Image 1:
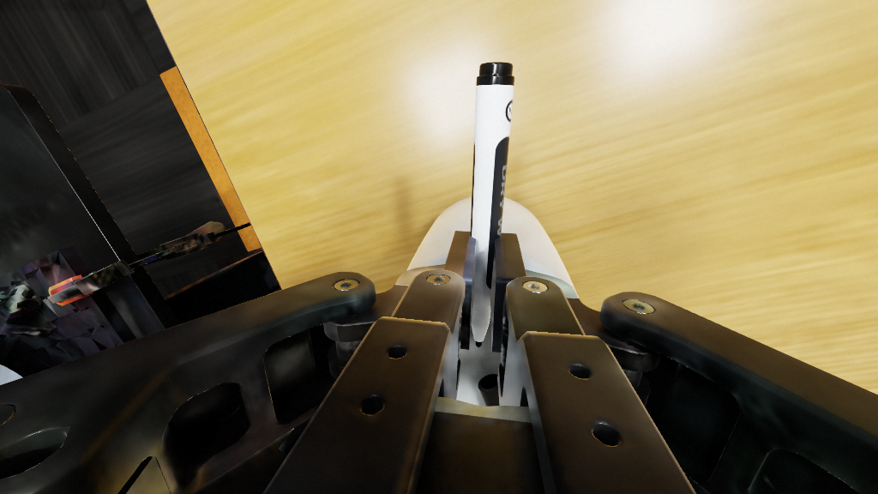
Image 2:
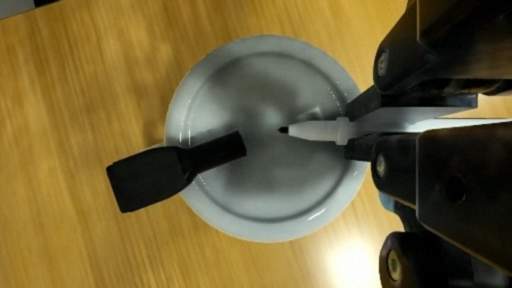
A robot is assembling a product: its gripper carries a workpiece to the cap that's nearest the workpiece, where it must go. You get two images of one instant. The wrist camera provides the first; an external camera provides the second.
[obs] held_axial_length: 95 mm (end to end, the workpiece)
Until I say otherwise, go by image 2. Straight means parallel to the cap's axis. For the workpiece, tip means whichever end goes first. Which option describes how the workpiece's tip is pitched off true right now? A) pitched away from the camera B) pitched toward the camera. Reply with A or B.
A
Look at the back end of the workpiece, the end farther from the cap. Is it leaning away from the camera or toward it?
Toward it
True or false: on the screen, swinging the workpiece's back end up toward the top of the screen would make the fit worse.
False
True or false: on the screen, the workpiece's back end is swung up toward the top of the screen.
False
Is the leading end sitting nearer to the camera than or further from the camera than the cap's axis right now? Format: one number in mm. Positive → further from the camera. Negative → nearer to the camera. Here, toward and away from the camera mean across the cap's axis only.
4
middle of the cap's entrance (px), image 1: [489, 382]
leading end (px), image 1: [478, 347]
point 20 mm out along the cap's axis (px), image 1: [472, 337]
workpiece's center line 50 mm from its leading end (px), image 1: [486, 223]
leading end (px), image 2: [277, 129]
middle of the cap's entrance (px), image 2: [243, 142]
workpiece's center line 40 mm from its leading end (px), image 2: [392, 131]
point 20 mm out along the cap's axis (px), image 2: [296, 122]
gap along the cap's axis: 13 mm
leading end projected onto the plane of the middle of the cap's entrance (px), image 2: [243, 142]
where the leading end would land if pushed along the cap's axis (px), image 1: [489, 376]
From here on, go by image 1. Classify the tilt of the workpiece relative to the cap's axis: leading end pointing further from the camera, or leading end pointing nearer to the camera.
further
